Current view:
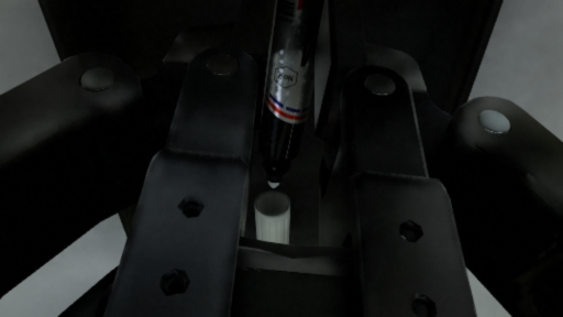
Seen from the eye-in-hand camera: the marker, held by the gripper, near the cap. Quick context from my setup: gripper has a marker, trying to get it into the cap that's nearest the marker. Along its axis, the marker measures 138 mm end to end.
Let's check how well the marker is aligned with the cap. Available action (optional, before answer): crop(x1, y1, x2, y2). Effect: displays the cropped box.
crop(200, 120, 320, 240)
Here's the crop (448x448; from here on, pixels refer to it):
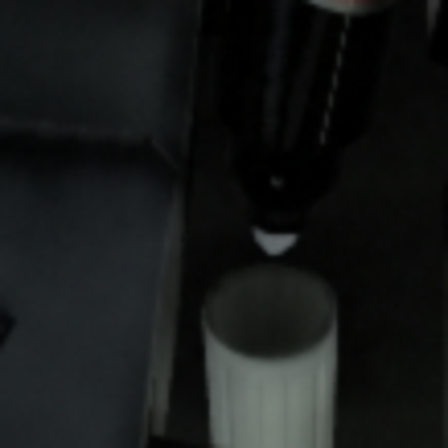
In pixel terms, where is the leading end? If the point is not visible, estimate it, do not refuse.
(273, 249)
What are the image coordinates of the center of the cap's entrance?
(270, 306)
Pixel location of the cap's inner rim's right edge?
(327, 305)
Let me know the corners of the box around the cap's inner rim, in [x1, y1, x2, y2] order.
[212, 264, 326, 350]
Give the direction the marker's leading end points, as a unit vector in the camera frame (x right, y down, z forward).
[-0.10, 0.69, 0.72]
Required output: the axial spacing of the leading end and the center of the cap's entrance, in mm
8.2 mm
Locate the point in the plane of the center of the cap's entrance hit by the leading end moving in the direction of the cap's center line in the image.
(273, 306)
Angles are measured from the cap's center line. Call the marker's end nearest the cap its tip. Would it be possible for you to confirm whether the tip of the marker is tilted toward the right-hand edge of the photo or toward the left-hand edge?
It is tilted toward the left-hand edge.
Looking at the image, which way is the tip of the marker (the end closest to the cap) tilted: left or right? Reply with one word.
left
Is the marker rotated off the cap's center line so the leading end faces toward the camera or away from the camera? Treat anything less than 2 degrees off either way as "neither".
Away
